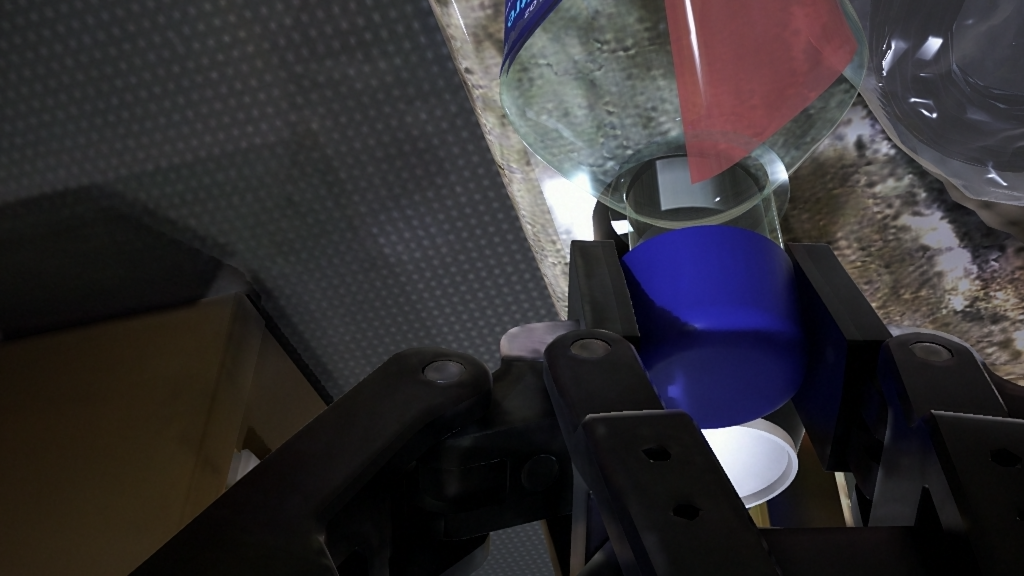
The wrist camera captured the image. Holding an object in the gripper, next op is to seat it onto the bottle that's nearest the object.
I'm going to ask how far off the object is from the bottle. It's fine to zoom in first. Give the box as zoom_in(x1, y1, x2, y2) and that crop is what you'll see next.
zoom_in(490, 100, 840, 450)
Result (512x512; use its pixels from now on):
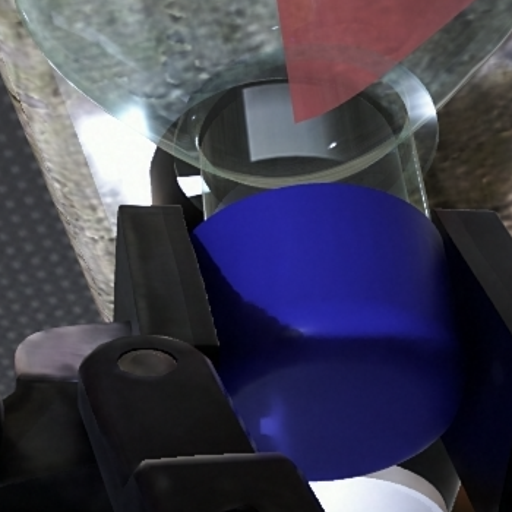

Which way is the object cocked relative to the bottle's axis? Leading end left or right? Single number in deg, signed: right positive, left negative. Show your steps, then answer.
Leading end at (304, 274)
20 mm back along its center line: (326, 420)
If it were straight, that would be at (325, 419)
The difference has a component of 1.4 px right
At about 9.68 px/mm, that's 1.4 / 9.68 = 0.1 mm
Its back end leans asin(0.1 / 20) = 0° that way
=> 0

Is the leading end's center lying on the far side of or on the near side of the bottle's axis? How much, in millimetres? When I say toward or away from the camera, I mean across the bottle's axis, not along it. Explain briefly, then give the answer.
Leading end at (304, 274), bottle at (317, 234)
Gap along the axis ≈ 4.3 mm
Pushed straight on, it lands at (300, 246)
Its miss has a component of 9.5 px to the far side
Scale that way ≈ 5.73 px/mm
Offset = 9.5 / 5.73 = 1.7 mm
=> Far side, 1.7 mm

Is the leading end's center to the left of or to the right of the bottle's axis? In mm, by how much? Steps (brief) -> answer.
Leading end at (304, 274), bottle at (317, 234)
Gap along the axis ≈ 4.3 mm
Pushed straight on, it lands at (300, 246)
Its miss has a component of 18.3 px left
Scale that way ≈ 8.83 px/mm
Offset = 18.3 / 8.83 = 2.1 mm
=> Left, 2.1 mm

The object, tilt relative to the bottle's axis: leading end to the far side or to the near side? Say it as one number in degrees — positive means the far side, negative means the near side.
-1
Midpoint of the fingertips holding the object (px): (296, 282)
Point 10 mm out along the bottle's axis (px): (327, 301)
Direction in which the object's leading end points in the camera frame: [0.00, -0.77, 0.64]
